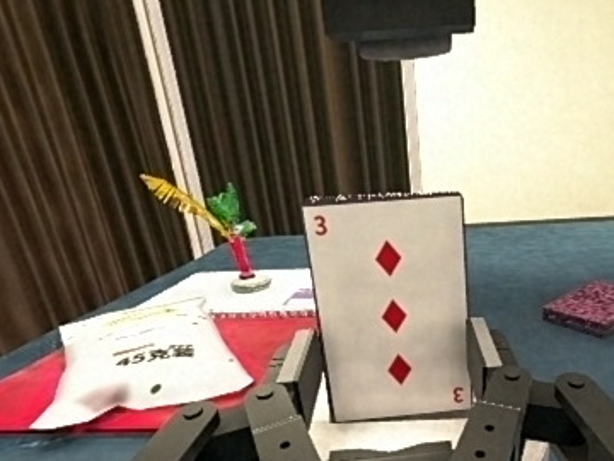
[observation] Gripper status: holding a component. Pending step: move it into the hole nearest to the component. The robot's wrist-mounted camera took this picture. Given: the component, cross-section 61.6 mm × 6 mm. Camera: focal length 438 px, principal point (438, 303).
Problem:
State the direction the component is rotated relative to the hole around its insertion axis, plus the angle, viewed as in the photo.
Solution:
counterclockwise, 5°
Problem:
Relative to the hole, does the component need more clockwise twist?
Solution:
Yes.
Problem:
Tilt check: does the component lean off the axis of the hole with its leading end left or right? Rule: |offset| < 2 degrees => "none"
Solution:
none
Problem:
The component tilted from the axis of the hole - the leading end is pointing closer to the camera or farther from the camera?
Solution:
closer
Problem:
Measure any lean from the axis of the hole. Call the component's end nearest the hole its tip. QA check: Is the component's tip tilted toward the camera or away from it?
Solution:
The tip is tilted 4° toward the camera.
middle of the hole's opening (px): (402, 414)
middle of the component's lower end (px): (402, 413)
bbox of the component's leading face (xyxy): [333, 405, 471, 423]
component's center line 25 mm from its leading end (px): (397, 359)
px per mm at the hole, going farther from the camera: 1.4
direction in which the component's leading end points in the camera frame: [0.05, 0.95, 0.29]
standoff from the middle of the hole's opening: 1 mm
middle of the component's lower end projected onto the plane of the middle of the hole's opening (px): (402, 414)
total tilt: 4 degrees
